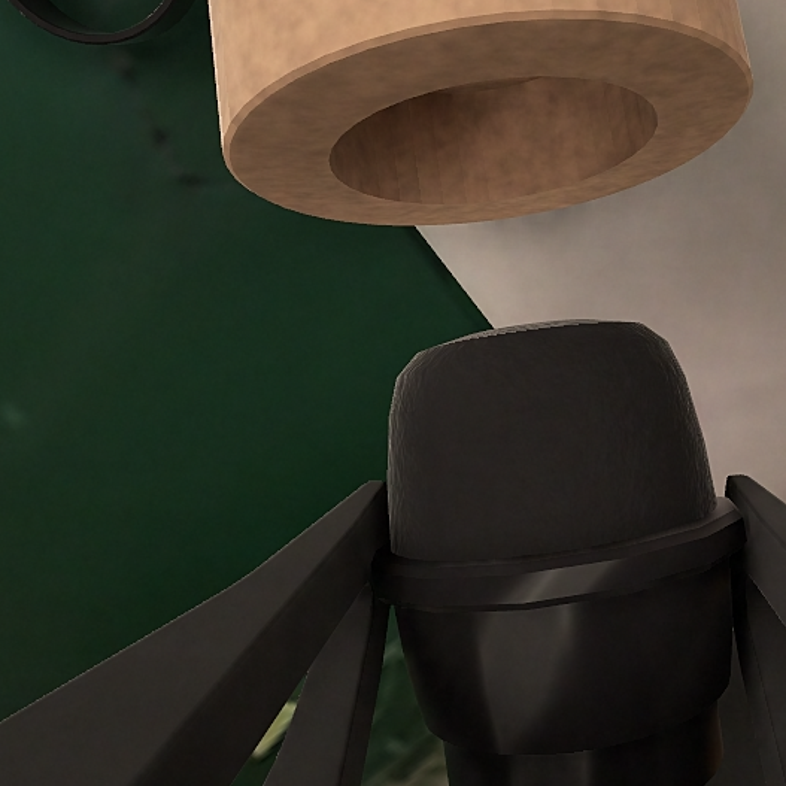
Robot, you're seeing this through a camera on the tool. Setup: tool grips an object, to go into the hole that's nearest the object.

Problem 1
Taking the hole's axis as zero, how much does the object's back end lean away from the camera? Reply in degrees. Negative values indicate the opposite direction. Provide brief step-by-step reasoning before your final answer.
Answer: If it were straight, the object would be seen about 83° from end-on
It's seen about 84° from end-on
Its back end leans 84 - 83 = 1° farther from the camera, so its leading end points closer to the camera
=> +1
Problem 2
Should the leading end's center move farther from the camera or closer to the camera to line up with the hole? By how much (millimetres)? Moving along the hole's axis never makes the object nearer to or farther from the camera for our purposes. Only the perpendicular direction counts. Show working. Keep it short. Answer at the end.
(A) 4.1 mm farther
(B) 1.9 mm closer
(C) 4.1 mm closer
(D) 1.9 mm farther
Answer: Leading end at (528, 327), hole at (496, 152)
Gap along the axis ≈ 28.6 mm
Pushed straight in, it lands at (500, 142)
Its miss has a component of 9.5 px closer to the camera
Scale that way ≈ 2.34 px/mm
Offset = 9.5 / 2.34 = 4.1 mm
=> A
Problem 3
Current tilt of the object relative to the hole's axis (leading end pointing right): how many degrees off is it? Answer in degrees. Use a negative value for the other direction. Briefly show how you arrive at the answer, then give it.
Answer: Leading end at (528, 327)
50 mm back along its center line: (576, 686)
If it were straight, that would be at (583, 688)
The difference has a component of 6.6 px left
At about 7.32 px/mm, that's 6.6 / 7.32 = 0.9 mm
Its back end leans asin(0.9 / 50) = 1° that way, so its leading end points right
=> +1
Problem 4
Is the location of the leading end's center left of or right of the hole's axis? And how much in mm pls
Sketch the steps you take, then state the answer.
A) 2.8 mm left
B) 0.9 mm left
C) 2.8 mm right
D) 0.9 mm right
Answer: Leading end at (528, 327), hole at (496, 152)
Gap along the axis ≈ 28.6 mm
Pushed straight in, it lands at (500, 142)
Its miss has a component of 5.6 px right
Scale that way ≈ 6.5 px/mm
Offset = 5.6 / 6.5 = 0.9 mm
=> D
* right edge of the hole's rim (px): (656, 129)
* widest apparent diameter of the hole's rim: 331 px
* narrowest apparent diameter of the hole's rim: 119 px
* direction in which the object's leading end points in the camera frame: [-0.13, -0.98, 0.13]
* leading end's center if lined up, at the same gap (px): (523, 331)
